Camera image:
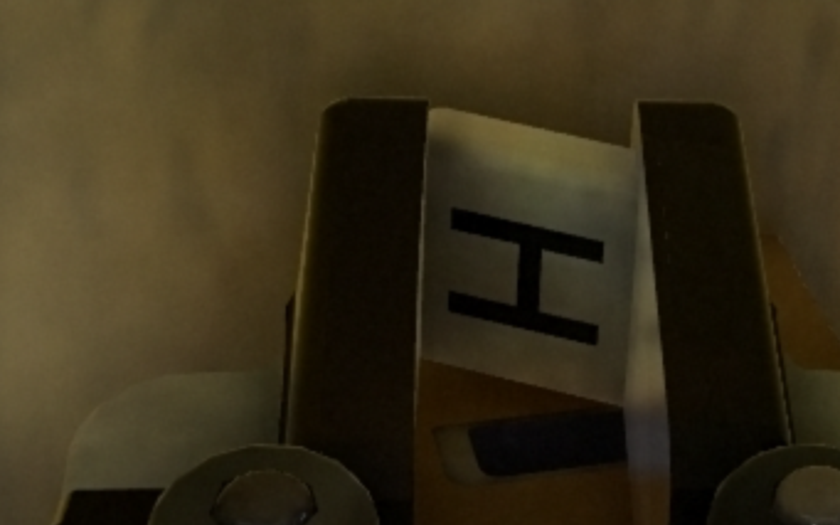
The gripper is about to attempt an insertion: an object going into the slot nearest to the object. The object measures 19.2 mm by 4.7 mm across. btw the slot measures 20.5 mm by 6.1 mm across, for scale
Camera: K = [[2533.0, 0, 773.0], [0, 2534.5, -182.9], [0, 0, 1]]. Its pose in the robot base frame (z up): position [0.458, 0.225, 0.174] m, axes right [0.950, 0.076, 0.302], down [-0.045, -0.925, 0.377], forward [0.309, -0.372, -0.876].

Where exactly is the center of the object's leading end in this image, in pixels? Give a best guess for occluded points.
[527, 369]
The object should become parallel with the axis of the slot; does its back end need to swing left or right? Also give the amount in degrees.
0°
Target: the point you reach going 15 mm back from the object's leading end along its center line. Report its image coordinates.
[537, 196]
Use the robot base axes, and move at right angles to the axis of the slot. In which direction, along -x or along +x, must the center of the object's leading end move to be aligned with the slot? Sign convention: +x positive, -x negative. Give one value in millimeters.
6.2
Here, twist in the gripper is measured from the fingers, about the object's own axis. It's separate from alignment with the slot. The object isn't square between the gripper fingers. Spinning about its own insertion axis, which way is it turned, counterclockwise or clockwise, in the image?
clockwise
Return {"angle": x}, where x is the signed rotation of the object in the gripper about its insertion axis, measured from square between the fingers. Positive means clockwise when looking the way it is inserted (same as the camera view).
{"angle": 21}
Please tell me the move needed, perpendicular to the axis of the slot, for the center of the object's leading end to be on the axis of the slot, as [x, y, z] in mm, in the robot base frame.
[6.2, 0.0, 1.7]
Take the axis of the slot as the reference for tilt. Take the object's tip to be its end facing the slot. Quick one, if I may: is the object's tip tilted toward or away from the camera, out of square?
Away
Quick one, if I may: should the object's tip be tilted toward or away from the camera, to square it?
Toward
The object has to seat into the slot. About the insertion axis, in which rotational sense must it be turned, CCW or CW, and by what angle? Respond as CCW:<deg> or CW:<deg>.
CCW:32
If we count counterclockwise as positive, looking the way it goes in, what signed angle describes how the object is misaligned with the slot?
-32°
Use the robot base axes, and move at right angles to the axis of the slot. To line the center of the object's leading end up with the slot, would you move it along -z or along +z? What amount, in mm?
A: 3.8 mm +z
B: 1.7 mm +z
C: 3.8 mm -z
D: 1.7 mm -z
B
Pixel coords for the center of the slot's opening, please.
[612, 436]
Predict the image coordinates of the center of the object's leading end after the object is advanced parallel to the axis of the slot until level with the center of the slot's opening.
[524, 432]
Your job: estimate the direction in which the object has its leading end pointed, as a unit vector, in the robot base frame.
[0.01, -1.00, -0.06]
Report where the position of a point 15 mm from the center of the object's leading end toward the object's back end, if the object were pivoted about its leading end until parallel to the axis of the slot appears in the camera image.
[536, 188]
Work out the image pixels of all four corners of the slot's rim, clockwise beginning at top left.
[465, 428], [734, 396], [757, 444], [482, 479]
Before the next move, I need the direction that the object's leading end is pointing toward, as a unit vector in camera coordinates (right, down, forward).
[-0.09, 0.90, 0.43]
